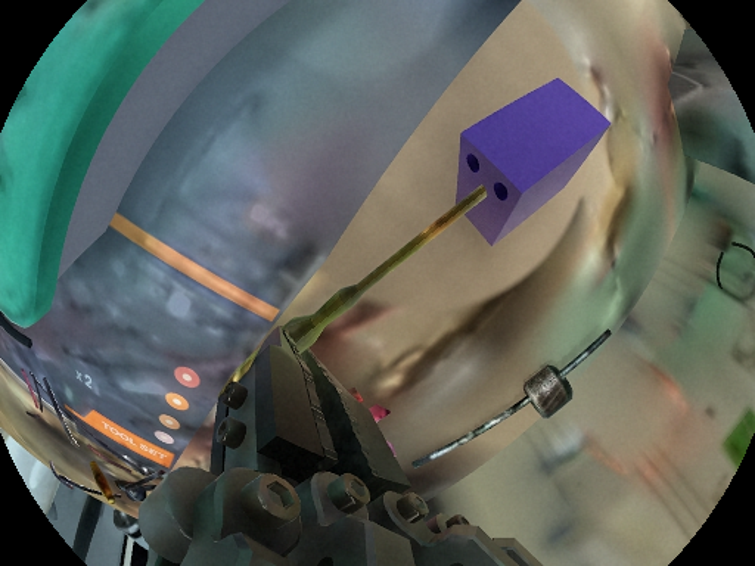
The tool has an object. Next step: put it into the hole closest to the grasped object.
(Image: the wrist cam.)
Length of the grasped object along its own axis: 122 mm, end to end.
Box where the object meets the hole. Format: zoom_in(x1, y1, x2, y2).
zoom_in(380, 120, 530, 270)
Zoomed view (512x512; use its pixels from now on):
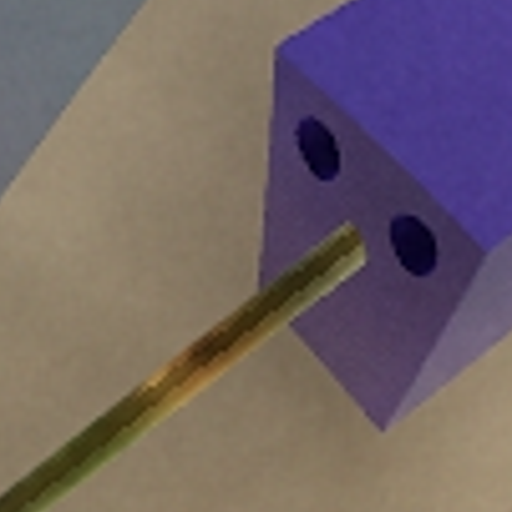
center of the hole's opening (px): (412, 245)
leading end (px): (356, 242)
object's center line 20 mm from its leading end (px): (173, 383)
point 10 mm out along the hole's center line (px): (325, 309)
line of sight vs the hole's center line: 63°
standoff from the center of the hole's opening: 3 mm
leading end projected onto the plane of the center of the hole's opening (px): (384, 222)

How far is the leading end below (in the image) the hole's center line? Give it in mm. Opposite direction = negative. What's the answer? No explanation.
-3

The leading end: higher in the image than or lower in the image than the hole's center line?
higher

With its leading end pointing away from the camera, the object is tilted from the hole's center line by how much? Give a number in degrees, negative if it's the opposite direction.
-7

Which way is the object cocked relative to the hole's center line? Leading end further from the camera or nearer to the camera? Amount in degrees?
7° nearer
